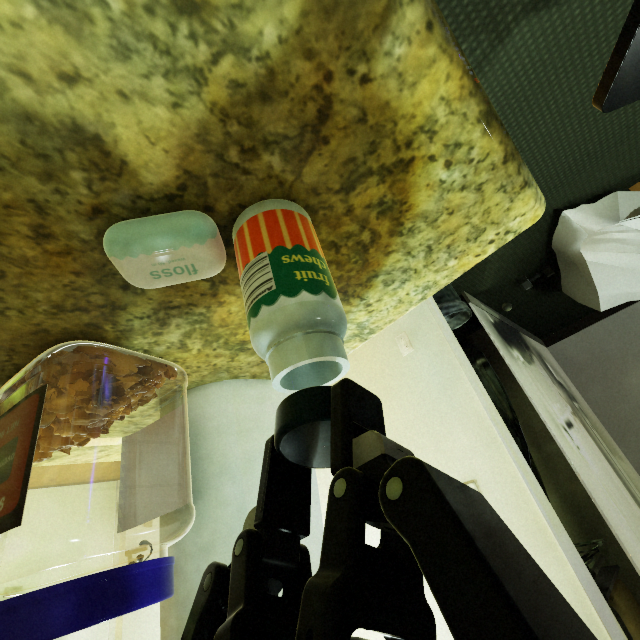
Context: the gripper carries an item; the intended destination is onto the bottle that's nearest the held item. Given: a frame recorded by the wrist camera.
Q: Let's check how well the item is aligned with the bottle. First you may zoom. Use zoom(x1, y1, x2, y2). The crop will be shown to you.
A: zoom(190, 260, 380, 450)
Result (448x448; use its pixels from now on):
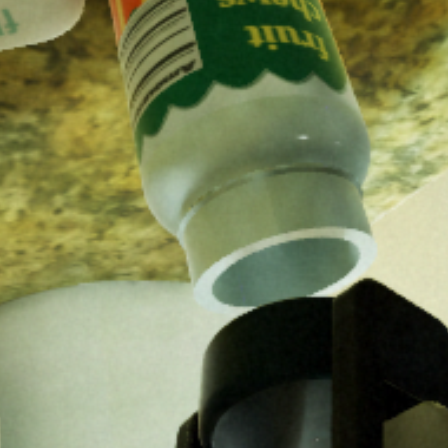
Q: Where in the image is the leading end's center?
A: [312, 365]
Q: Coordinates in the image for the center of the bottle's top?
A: [287, 275]
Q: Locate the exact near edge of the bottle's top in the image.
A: [276, 235]
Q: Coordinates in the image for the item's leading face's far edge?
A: [322, 424]
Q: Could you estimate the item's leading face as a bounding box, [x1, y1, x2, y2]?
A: [202, 294, 422, 425]
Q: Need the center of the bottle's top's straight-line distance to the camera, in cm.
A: 16.2 cm
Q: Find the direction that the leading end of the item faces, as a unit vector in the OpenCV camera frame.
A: [-0.04, -0.64, 0.77]
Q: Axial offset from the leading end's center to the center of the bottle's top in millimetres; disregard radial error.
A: 21 mm
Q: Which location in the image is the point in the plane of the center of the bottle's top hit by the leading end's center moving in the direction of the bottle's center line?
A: [285, 266]
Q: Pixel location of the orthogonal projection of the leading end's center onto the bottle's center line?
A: [314, 372]
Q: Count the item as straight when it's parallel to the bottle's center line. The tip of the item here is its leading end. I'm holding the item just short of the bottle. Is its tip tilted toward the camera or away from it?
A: Away from the camera.
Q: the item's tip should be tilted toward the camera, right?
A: yes
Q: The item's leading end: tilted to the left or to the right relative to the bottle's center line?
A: right
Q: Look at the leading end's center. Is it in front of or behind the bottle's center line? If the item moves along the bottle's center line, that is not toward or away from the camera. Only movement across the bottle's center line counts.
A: in front
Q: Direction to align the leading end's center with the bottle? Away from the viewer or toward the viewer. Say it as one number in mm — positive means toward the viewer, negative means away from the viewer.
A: -5
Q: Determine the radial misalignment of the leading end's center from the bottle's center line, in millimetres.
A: 5
